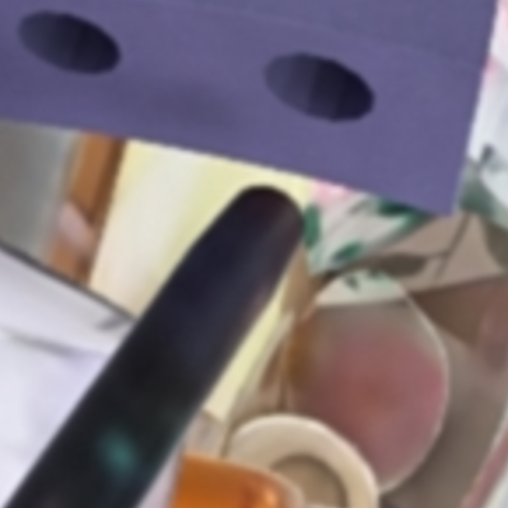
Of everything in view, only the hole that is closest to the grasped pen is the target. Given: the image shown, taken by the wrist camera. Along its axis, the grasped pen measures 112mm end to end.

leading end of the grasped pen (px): x=278, y=205
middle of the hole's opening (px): x=318, y=88
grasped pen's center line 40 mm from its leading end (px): x=117, y=438
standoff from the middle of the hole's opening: 16.5 mm
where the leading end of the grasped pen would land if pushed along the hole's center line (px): x=308, y=101
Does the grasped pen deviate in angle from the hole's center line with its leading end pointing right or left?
right
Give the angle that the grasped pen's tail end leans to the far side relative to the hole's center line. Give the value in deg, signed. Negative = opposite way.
-15
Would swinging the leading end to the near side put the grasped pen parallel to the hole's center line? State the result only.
yes
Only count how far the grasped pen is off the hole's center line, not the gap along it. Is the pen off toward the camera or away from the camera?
away from the camera
